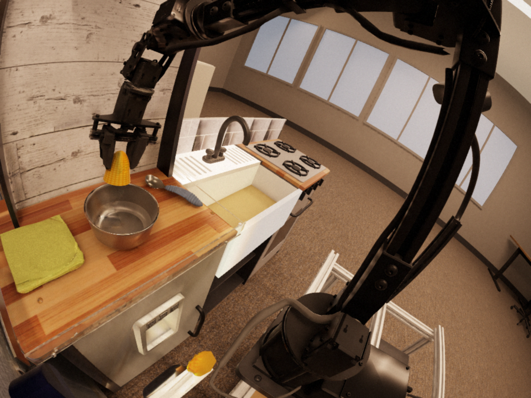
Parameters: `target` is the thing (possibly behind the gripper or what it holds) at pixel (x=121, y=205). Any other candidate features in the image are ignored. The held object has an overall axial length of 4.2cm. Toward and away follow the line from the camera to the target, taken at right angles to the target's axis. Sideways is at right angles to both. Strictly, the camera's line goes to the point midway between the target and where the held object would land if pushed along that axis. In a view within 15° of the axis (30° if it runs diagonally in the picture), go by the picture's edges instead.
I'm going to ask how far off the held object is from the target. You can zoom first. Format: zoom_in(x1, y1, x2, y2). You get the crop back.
zoom_in(40, 120, 190, 270)
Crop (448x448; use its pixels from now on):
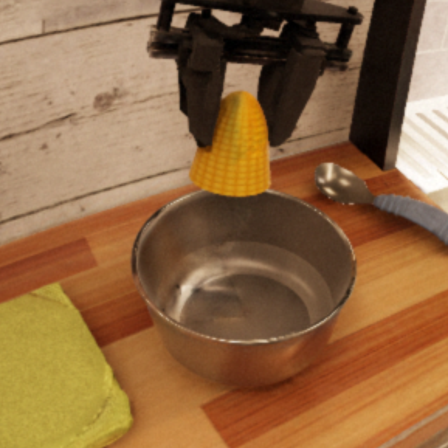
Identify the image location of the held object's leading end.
x=229, y=177
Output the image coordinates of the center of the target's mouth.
x=243, y=253
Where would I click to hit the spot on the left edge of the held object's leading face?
x=188, y=173
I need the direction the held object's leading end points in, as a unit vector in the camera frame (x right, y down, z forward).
[-0.35, 0.89, 0.31]
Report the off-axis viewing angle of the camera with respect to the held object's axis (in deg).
67
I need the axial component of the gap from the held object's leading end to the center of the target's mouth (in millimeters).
37
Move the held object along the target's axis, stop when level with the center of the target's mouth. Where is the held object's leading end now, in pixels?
x=229, y=241
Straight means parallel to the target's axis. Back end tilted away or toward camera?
away
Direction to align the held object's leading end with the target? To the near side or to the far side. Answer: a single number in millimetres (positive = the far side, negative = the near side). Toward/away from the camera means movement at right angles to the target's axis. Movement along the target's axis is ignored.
-10
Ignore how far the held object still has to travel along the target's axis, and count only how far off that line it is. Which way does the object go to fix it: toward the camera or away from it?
Toward the camera, 10 mm.
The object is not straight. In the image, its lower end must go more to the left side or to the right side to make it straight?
right
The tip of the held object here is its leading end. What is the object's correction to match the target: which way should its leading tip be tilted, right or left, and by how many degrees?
Right, 6 degrees
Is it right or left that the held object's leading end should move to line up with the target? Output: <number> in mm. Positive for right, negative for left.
7
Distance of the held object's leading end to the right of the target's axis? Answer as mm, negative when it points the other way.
-7
